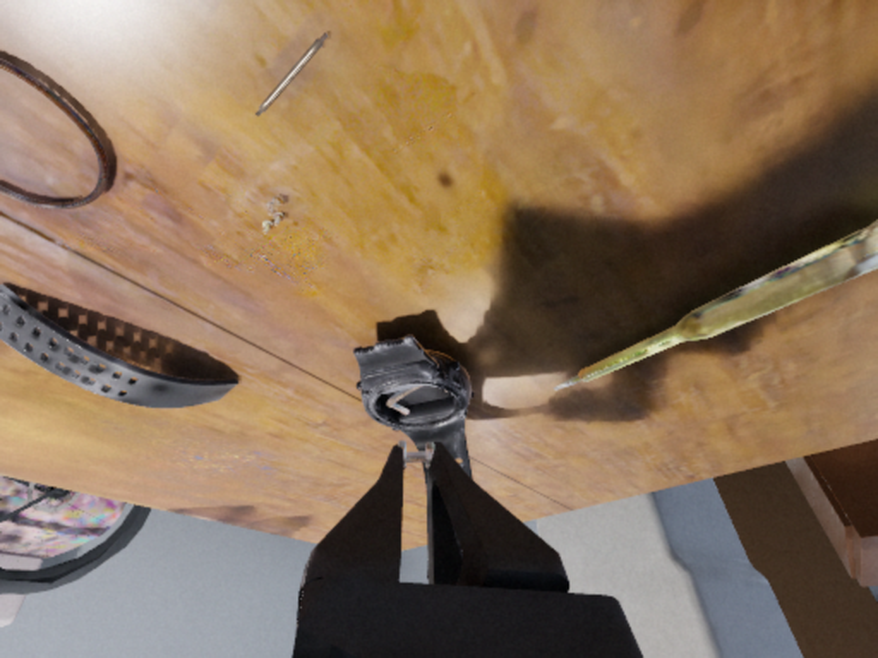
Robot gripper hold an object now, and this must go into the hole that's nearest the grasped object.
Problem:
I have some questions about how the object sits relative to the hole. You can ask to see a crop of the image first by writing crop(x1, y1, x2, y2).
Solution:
crop(340, 330, 520, 510)
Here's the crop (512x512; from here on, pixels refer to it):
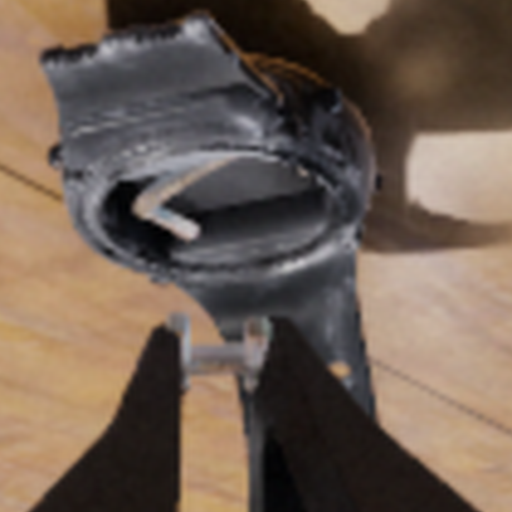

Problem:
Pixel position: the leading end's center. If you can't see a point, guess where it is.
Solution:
(217, 342)

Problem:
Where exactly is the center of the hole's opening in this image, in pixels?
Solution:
(219, 217)

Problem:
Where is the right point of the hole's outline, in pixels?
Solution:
(337, 215)

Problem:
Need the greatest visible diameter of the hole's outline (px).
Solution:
238 px

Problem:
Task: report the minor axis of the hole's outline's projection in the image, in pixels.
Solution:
117 px

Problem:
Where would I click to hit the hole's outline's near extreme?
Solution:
(219, 153)

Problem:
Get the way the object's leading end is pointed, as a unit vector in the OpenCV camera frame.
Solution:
[-0.03, -0.58, 0.81]

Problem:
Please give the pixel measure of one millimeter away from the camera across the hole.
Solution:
3.3

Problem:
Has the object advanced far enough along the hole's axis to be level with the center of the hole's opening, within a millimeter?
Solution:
No

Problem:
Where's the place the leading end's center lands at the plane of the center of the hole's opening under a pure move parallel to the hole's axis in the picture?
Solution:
(217, 211)

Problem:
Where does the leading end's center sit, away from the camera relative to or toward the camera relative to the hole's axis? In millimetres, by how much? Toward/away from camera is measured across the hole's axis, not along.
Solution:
Toward, 2 mm

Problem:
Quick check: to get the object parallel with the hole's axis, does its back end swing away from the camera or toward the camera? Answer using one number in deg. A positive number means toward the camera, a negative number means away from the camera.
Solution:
-15

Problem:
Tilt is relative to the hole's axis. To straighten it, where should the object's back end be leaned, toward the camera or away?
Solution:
It should be leaned away from the camera.
